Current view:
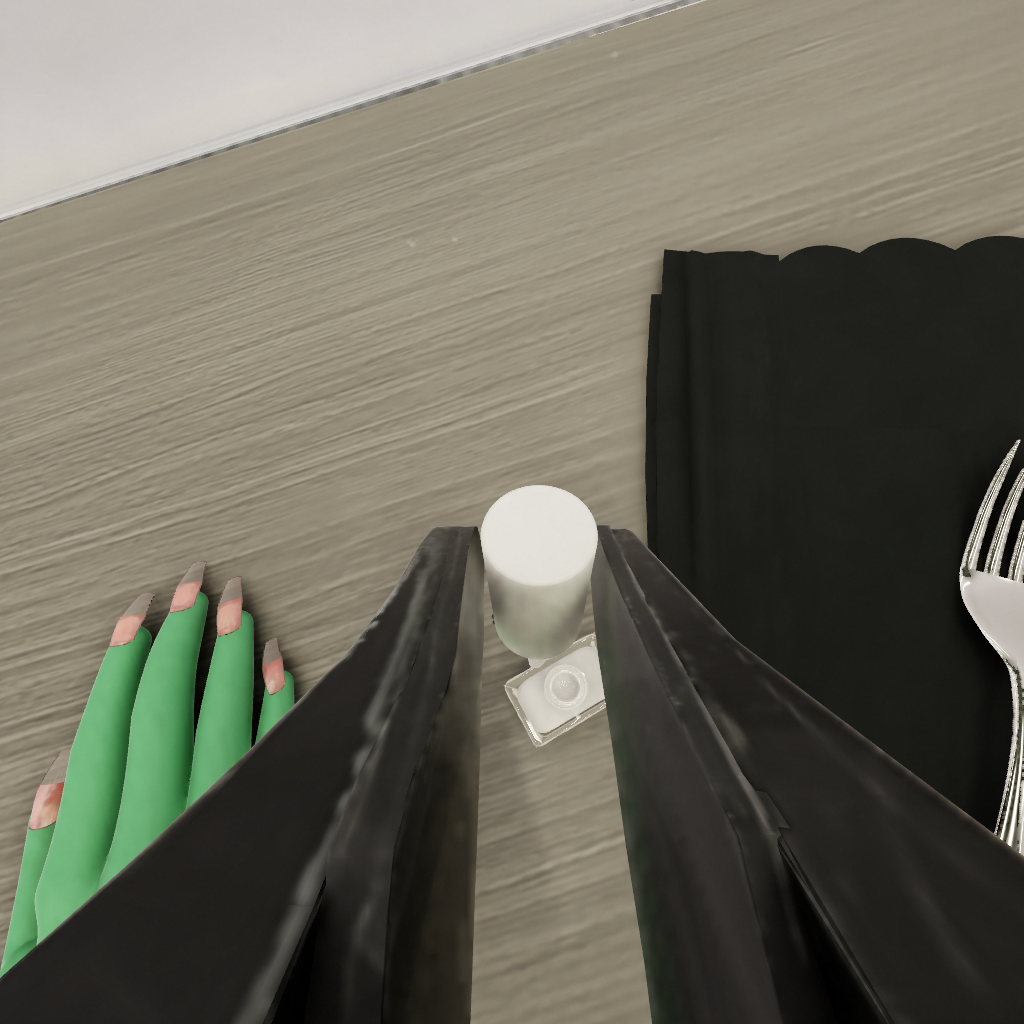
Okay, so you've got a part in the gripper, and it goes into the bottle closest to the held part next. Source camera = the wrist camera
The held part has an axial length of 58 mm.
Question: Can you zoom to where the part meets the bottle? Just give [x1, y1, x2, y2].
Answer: [480, 580, 610, 710]
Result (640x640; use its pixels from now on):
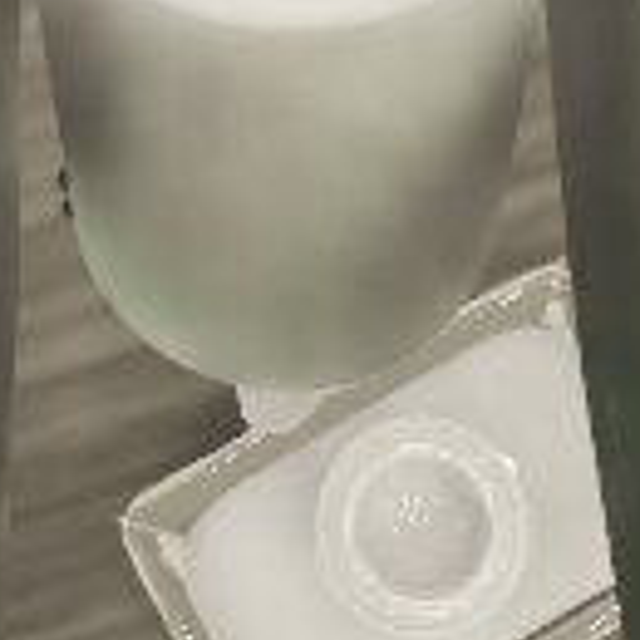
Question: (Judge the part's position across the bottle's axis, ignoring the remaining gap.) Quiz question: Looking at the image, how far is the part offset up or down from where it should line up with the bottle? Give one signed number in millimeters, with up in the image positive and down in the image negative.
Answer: +4 mm
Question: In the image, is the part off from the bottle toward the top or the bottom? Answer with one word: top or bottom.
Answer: top
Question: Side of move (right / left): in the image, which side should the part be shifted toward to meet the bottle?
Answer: Right
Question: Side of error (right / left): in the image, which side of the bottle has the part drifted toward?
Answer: Left
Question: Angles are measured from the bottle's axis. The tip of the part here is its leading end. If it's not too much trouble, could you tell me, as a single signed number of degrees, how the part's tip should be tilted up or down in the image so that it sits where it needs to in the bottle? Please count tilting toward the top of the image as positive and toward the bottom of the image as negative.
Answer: +13.4°
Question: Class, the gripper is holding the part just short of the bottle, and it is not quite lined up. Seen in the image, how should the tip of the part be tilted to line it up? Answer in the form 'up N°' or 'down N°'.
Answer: up 13.4°
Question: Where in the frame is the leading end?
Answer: (282, 409)
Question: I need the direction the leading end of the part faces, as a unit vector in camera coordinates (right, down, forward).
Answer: [0.04, 0.55, 0.84]
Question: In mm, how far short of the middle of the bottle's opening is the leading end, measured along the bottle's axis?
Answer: Hard to tell from nearly end-on: probably 13 to 29 mm. A look from the side would help.
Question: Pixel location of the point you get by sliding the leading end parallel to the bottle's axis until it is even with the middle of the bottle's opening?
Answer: (311, 443)
